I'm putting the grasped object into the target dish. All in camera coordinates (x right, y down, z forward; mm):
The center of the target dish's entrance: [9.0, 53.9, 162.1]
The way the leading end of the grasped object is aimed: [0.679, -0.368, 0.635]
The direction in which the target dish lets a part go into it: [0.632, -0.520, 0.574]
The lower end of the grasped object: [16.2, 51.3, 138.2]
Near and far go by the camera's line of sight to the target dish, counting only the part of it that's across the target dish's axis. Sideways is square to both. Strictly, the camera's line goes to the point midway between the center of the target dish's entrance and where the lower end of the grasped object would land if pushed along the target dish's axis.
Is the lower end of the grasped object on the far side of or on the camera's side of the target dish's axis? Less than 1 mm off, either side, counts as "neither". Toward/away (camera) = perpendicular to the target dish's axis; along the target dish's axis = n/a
Camera's side

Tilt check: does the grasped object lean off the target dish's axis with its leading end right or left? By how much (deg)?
Right, 6.3°

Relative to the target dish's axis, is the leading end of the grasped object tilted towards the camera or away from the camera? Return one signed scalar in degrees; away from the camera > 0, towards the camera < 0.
7.5

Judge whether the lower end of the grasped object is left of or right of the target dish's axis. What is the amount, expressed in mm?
Right, 10 mm
